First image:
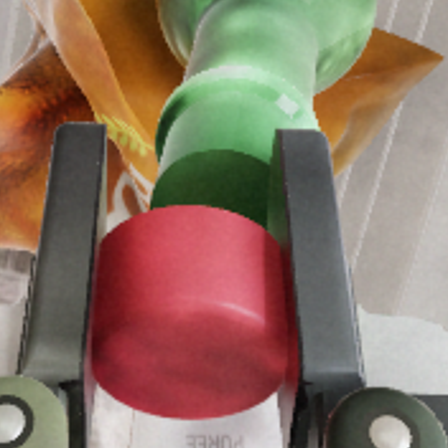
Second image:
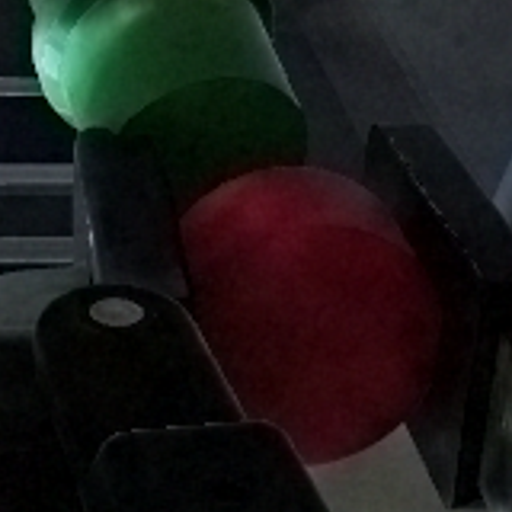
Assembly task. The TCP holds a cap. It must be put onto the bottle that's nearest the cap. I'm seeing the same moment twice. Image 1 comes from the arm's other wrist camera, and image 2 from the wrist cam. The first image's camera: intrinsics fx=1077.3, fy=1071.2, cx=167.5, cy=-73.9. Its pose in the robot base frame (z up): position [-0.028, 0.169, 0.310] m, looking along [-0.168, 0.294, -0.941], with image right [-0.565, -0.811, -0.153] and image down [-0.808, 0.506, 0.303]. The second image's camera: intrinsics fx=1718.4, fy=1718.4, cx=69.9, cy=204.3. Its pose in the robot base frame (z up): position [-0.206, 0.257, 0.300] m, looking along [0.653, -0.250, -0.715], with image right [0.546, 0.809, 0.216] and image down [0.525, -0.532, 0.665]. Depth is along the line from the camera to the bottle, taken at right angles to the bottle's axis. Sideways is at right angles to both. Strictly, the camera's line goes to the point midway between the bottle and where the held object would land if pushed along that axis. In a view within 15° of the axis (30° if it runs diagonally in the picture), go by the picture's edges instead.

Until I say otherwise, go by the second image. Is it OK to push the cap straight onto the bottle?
Not yet. Swing the cap's rear end 19° away from the camera, pivoting on its leading end. Move the cap 2 mm left and 3 mm towards the camera. Then push it straight on.
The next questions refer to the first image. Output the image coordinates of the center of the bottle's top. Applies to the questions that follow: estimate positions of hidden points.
x=224, y=216
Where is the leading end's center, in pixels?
x=189, y=266
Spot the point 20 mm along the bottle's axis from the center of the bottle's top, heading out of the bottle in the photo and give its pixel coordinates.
x=207, y=307
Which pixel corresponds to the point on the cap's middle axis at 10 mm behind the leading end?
x=187, y=337
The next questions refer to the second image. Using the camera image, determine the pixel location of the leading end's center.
x=278, y=283
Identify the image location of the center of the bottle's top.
x=205, y=162
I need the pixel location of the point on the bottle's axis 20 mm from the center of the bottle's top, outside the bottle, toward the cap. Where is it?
x=266, y=307
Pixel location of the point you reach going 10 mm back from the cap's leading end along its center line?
x=302, y=335
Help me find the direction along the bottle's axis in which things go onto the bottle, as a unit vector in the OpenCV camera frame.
[-0.22, -0.66, 0.72]
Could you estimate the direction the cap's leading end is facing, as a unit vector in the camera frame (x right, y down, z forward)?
[-0.10, -0.42, 0.90]
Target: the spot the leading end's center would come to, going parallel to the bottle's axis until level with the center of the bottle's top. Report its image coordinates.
x=232, y=175
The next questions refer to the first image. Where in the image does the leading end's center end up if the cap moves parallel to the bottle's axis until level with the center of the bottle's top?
x=204, y=201
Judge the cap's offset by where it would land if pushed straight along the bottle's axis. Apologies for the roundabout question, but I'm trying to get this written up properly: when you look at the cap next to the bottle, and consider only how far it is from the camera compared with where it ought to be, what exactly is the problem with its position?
It's too close to the camera
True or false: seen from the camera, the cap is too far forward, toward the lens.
True
